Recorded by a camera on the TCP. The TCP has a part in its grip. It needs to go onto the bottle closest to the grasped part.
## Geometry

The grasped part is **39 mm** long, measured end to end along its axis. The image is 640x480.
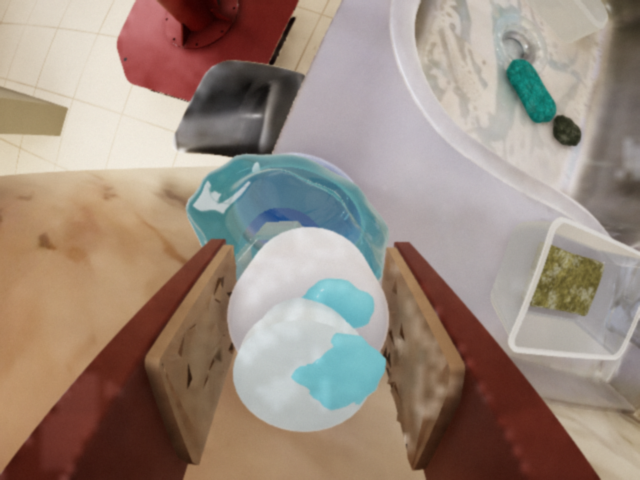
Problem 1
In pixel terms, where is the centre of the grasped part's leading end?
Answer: [309, 290]
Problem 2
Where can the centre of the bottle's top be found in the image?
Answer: [276, 278]
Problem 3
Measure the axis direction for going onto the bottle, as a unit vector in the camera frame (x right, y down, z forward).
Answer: [-0.01, -0.22, 0.98]
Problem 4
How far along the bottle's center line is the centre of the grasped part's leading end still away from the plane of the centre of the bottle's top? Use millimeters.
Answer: 7.0 mm
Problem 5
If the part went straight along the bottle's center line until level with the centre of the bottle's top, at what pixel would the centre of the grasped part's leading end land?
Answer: [310, 280]
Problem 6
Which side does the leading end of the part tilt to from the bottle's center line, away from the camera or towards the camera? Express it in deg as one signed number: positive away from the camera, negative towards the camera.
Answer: 2
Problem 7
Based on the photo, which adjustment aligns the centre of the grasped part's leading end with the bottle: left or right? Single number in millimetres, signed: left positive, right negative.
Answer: 8.9
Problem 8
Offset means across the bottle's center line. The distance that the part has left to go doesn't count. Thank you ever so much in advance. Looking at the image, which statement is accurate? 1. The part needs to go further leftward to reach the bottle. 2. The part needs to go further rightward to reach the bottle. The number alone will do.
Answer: 1
